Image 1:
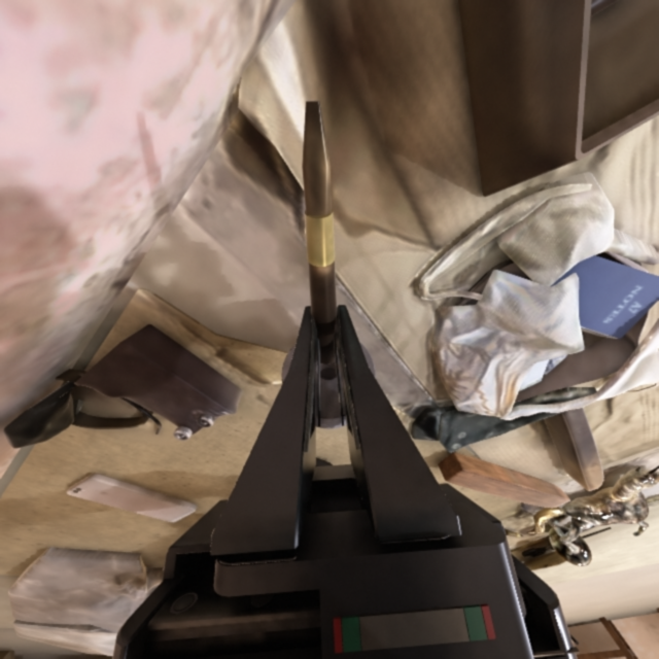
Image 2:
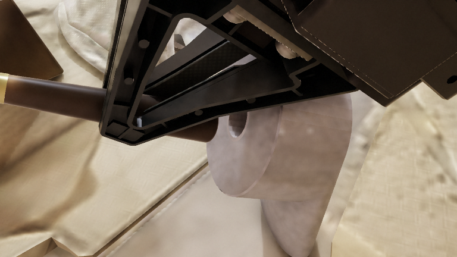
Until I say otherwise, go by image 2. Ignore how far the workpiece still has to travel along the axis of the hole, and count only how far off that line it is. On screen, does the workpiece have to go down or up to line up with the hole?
Up
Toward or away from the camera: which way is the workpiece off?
Away from the camera
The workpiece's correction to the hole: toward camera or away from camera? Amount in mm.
Toward camera, 3.3 mm.
